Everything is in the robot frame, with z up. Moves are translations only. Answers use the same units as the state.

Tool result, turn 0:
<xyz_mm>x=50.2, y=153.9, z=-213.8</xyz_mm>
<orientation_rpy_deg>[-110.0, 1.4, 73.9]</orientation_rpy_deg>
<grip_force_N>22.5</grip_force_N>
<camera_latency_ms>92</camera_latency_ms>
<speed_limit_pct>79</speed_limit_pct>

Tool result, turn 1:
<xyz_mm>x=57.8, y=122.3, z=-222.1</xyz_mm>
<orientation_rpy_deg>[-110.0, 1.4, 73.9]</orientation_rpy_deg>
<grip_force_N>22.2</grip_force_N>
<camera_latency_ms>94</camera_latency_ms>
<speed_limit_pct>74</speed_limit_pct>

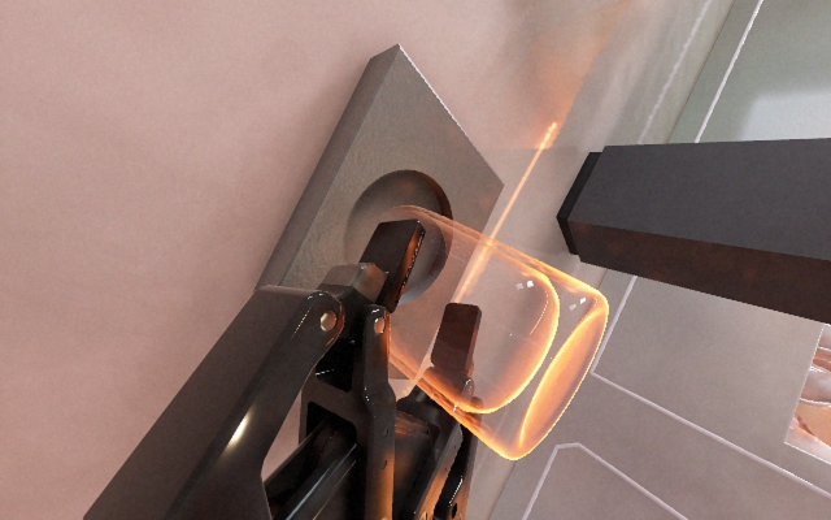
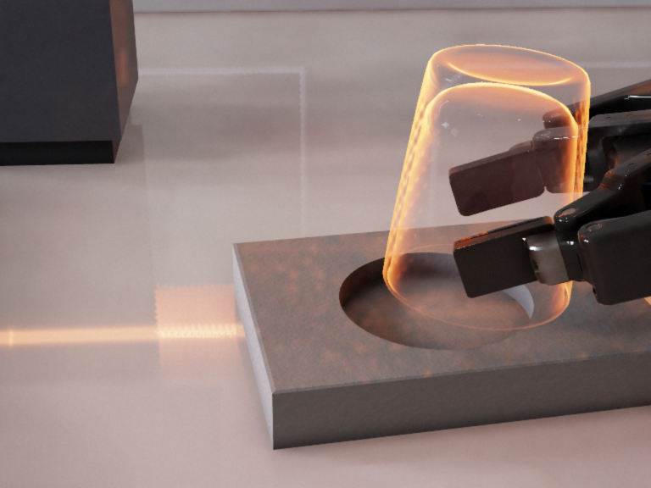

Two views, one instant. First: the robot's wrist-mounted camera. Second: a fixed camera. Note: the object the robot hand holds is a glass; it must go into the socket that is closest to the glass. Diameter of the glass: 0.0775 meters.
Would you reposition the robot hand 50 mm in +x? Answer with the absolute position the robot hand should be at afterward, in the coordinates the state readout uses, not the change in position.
x=107.8, y=122.3, z=-222.1

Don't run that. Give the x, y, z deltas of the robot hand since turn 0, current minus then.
x=7.6, y=-31.6, z=-8.3
